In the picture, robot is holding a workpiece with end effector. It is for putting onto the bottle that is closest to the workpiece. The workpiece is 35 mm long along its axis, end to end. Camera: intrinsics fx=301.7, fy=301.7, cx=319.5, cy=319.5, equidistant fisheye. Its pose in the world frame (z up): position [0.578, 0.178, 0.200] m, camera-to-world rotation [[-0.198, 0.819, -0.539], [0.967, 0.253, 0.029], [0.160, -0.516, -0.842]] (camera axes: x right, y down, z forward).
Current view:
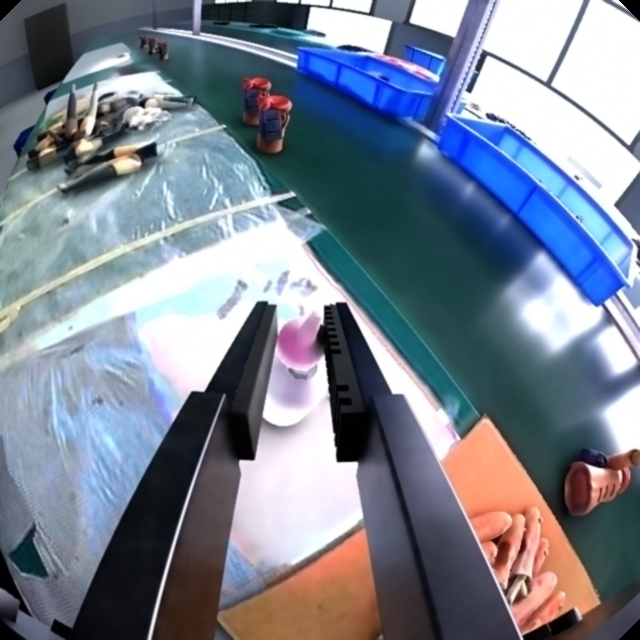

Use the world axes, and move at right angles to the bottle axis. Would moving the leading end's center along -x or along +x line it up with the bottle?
-x
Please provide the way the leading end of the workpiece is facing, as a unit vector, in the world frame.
[-0.20, -0.06, -0.98]
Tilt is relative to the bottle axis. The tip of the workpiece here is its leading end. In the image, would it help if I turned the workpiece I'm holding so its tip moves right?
Yes
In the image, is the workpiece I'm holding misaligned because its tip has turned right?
No
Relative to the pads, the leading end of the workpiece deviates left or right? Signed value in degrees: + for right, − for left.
-7
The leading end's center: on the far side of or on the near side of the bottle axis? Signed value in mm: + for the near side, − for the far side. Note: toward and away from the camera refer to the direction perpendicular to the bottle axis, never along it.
7.6
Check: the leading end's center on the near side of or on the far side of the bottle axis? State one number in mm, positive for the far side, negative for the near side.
-7.6
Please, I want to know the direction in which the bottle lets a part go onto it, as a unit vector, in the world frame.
[0.00, 0.00, -1.00]
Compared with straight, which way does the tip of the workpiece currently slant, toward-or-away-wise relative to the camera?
Away from the camera
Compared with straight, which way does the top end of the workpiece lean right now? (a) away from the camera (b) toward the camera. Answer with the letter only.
b
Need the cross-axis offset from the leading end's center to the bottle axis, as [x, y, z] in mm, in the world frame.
[-7.6, 2.7, 0.0]
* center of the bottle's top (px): (303, 361)
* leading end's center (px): (299, 347)
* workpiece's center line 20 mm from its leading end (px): (307, 330)
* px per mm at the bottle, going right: 2.3
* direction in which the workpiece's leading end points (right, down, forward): [-0.18, 0.32, 0.93]
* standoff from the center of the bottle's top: 28.2 mm
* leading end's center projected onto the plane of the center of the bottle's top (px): (292, 375)
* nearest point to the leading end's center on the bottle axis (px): (311, 330)
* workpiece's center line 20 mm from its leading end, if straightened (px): (306, 316)
